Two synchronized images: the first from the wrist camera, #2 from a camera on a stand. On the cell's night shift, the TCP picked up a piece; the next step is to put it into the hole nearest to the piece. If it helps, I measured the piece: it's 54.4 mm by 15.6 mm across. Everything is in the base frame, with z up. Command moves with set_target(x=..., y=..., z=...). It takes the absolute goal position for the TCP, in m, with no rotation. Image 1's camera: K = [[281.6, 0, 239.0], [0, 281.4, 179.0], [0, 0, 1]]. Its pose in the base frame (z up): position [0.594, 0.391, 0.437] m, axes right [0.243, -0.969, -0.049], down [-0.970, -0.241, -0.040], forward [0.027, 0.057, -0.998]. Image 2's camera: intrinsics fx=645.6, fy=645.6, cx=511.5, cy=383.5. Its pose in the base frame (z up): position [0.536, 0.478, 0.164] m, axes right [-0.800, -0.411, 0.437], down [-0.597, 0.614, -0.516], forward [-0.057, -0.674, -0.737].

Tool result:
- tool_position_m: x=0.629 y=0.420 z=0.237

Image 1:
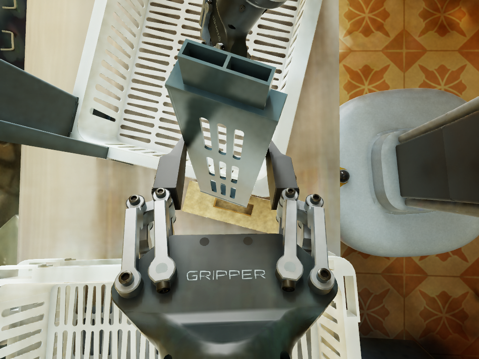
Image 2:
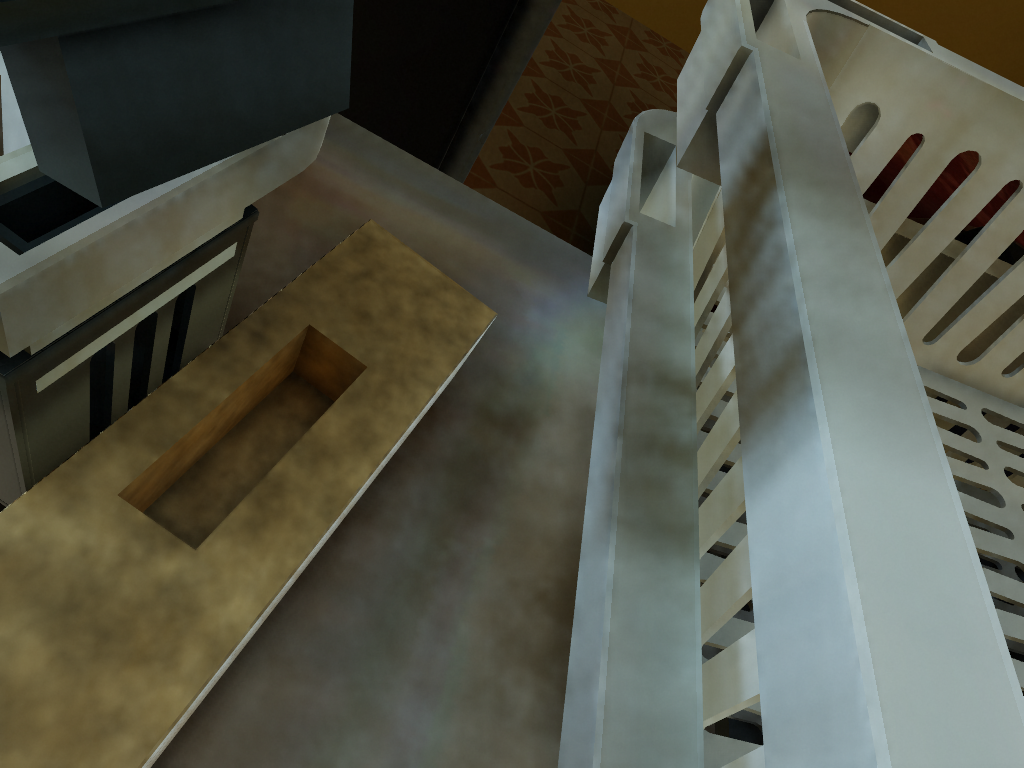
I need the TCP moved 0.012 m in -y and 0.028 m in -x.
set_target(x=0.601, y=0.408, z=0.237)
